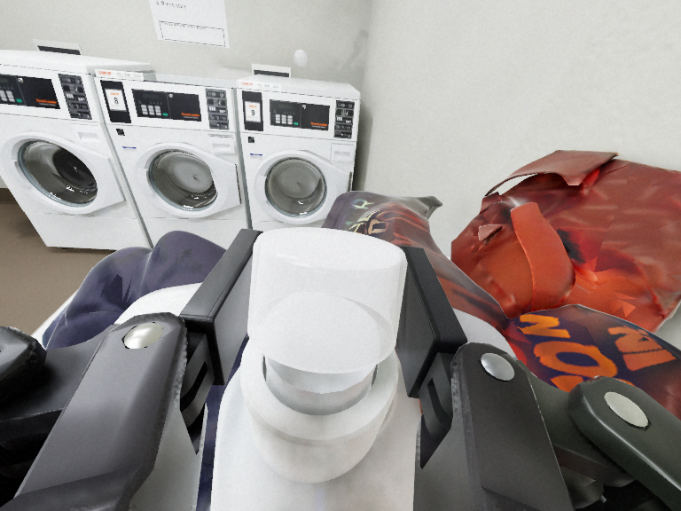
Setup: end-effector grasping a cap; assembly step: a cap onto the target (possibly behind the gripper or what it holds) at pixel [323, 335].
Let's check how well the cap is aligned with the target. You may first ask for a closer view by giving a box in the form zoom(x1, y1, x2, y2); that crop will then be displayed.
zoom(90, 180, 420, 510)
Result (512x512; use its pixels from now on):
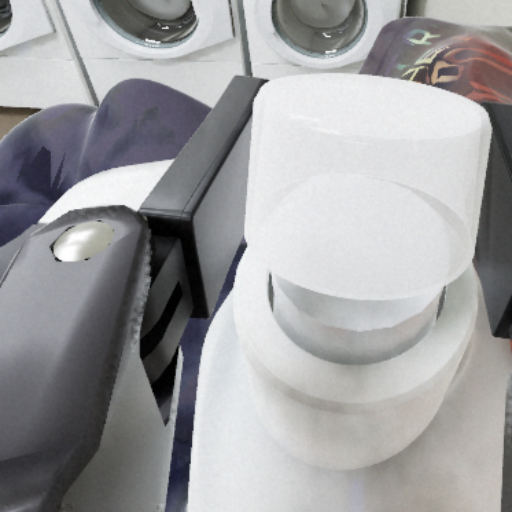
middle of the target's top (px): [361, 240]
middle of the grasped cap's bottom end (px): [362, 221]
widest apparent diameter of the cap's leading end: 231 px
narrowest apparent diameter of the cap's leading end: 123 px
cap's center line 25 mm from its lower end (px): [376, 102]
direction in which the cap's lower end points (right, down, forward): [-0.12, 0.96, 0.26]
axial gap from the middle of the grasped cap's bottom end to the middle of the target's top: 10 mm
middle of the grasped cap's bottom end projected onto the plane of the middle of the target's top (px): [360, 252]
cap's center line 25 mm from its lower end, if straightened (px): [371, 124]
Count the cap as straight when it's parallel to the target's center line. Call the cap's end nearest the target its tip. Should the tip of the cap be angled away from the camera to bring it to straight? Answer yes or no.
yes
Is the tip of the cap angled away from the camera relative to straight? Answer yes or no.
no
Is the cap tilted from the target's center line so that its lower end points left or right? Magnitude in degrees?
left, 1°
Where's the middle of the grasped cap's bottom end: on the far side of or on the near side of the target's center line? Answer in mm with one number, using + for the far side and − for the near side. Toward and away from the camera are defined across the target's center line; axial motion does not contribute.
-3
